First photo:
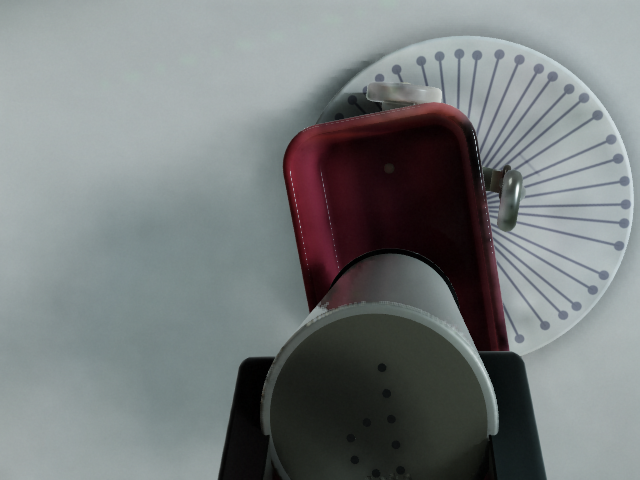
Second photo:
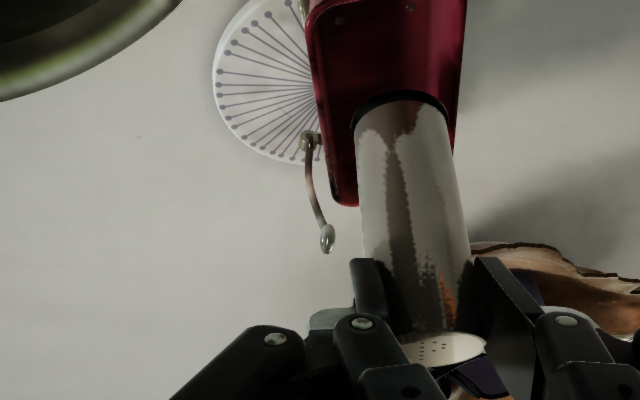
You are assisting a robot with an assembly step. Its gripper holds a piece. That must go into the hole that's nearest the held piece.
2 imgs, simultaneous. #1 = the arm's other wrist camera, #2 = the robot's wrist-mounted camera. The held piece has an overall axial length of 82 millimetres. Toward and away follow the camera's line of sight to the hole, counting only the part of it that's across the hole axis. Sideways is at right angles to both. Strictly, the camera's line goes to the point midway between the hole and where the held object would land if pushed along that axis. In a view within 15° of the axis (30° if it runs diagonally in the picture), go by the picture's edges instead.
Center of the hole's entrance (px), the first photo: x=401, y=309
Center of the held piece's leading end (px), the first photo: x=391, y=314
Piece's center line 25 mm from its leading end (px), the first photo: x=388, y=334
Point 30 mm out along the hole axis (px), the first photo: x=386, y=345
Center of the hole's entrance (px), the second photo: x=389, y=115
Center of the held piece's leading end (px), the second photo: x=398, y=122
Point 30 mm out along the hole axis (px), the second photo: x=409, y=178
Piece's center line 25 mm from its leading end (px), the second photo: x=406, y=180
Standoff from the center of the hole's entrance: 4 mm
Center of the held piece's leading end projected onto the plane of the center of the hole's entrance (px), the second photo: x=396, y=114
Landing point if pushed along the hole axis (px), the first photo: x=393, y=310
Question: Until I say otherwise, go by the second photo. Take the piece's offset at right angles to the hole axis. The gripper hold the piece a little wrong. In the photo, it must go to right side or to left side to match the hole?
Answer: Left side
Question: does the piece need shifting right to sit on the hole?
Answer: no
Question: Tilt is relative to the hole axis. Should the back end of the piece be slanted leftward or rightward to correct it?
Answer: It should be slanted rightward.
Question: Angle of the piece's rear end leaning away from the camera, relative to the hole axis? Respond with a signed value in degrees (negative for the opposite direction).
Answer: +3
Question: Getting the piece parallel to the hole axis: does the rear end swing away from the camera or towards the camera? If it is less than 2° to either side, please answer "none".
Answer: Towards
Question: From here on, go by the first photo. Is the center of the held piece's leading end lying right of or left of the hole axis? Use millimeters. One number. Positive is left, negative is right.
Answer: +2
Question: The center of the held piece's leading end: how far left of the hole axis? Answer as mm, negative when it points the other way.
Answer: +2
